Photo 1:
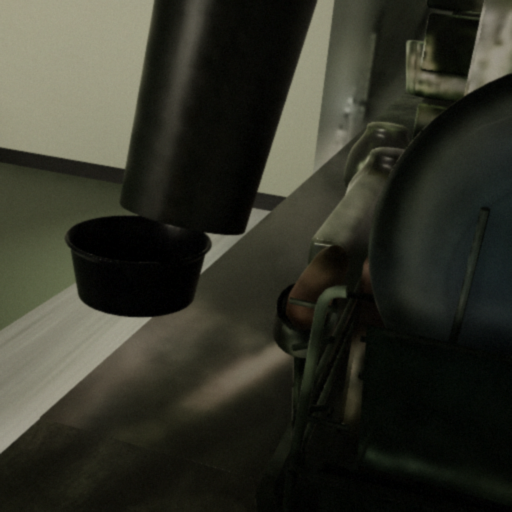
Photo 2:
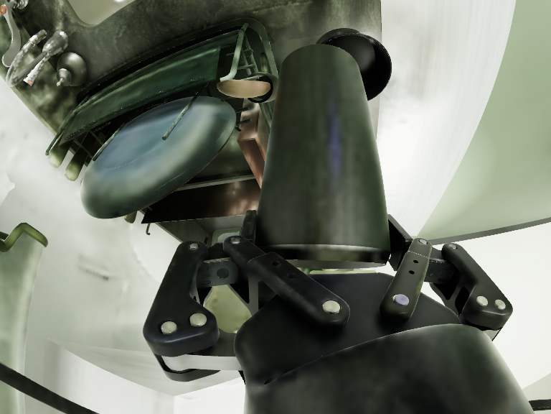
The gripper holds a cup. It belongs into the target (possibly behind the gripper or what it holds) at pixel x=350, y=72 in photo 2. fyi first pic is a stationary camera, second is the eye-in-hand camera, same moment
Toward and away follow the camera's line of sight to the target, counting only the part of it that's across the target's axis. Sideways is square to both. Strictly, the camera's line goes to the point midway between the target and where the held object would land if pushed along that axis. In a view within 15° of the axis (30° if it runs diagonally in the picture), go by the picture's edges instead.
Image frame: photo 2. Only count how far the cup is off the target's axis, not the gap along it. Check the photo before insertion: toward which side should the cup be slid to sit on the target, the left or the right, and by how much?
The right, 28.8 mm

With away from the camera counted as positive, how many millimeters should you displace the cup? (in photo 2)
19.1 mm

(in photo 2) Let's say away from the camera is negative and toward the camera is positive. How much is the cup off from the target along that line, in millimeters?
+19.1 mm

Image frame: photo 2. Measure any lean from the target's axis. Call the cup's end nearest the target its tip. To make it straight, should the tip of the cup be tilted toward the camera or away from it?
The tip should be tilted 10° away from the camera.

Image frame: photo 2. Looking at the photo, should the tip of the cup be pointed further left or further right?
It should be pointed further left.

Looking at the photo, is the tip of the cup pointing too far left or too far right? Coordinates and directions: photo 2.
It's pointing too far right.
